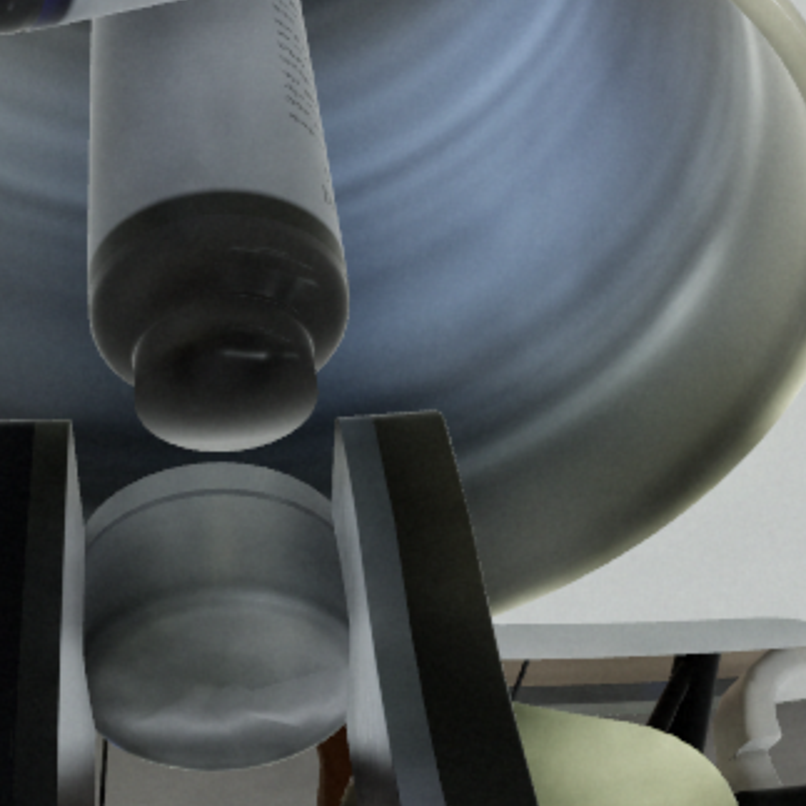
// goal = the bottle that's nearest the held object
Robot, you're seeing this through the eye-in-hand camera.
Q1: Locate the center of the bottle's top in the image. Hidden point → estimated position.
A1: (226,400)
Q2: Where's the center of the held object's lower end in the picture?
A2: (213,561)
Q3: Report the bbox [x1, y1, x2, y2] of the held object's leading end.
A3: [75, 459, 350, 650]
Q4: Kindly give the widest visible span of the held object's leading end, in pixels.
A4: 276
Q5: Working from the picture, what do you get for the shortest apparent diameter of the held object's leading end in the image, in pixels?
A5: 190
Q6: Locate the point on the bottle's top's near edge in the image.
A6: (222,342)
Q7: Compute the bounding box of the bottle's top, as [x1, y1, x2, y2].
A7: [134, 342, 317, 451]
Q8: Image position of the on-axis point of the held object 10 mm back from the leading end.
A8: (220,655)
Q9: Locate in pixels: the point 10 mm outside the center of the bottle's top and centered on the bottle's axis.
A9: (234,495)
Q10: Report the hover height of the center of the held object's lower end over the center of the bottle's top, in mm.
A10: 17.8
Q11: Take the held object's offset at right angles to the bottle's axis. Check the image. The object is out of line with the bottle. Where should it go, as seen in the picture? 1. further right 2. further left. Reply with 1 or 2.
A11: 1
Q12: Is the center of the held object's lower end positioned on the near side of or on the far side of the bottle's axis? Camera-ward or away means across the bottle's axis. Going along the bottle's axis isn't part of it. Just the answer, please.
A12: near side
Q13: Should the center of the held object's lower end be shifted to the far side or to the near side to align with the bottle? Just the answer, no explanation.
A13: far side
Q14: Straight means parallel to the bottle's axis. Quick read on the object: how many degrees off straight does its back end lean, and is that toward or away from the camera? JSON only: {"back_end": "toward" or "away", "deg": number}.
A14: {"back_end": "toward", "deg": 15}
